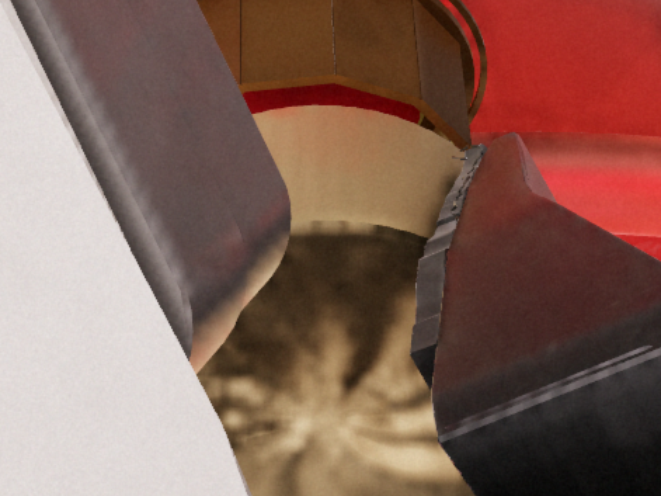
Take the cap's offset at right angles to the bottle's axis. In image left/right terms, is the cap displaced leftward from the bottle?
No
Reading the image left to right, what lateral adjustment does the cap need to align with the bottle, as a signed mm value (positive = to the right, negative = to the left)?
-0.7 mm
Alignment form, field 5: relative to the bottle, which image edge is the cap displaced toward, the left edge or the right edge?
Right edge
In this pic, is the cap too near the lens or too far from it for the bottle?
Too near
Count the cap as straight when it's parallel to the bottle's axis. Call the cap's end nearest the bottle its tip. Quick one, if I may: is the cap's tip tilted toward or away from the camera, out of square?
Away
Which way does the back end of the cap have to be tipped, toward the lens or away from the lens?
Away from the lens
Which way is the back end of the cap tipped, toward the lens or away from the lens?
Toward the lens
